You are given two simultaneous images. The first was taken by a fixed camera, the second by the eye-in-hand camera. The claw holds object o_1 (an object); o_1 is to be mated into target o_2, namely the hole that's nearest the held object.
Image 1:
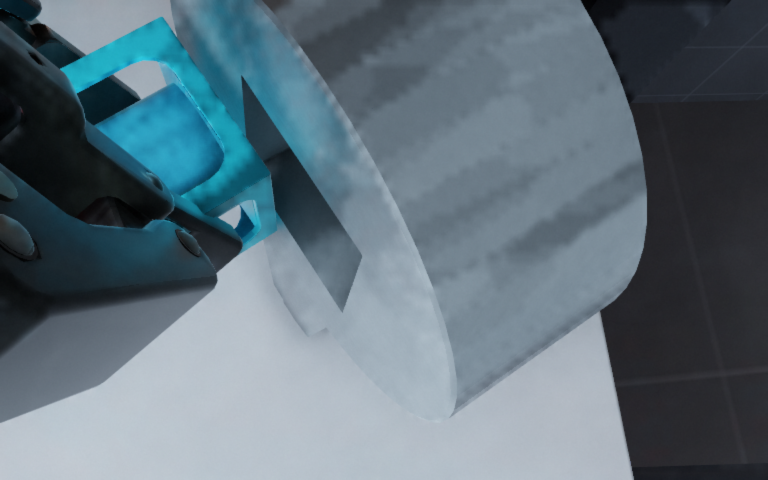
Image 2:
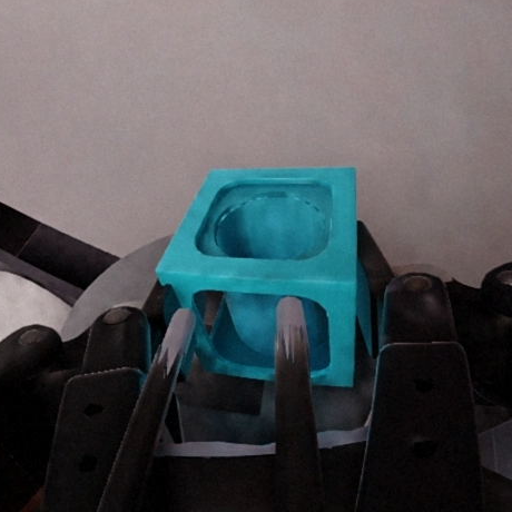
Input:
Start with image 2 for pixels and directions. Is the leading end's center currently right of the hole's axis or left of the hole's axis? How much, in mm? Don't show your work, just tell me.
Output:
Right, 29 mm
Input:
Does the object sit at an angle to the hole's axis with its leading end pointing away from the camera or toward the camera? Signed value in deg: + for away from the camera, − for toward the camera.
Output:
-4
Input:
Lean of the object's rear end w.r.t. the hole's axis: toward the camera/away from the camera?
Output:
Away
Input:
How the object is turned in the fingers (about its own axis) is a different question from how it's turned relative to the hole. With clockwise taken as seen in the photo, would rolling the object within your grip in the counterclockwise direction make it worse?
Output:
No
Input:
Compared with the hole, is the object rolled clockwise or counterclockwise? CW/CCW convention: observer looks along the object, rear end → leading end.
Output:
Clockwise
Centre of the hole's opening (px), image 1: (296, 206)
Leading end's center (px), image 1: (226, 133)
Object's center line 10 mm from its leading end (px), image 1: (191, 153)
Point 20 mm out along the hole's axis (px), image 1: (221, 248)
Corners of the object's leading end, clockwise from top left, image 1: (161, 14), (271, 170), (278, 230), (192, 105)
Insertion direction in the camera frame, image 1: [0.82, -0.49, 0.30]
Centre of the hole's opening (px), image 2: (200, 341)
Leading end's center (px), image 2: (286, 322)
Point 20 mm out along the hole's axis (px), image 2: (183, 308)
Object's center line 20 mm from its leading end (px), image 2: (279, 280)
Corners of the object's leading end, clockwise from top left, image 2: (237, 270), (356, 272), (353, 387), (203, 376)
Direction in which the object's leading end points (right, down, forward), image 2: [0.14, 0.83, 0.54]
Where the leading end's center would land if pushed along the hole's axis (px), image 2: (287, 326)
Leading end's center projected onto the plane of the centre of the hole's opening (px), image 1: (236, 128)
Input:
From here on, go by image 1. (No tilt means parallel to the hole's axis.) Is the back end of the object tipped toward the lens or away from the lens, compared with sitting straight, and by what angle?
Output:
Away from the lens, 3°
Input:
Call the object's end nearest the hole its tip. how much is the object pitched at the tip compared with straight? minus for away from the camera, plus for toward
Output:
+3°
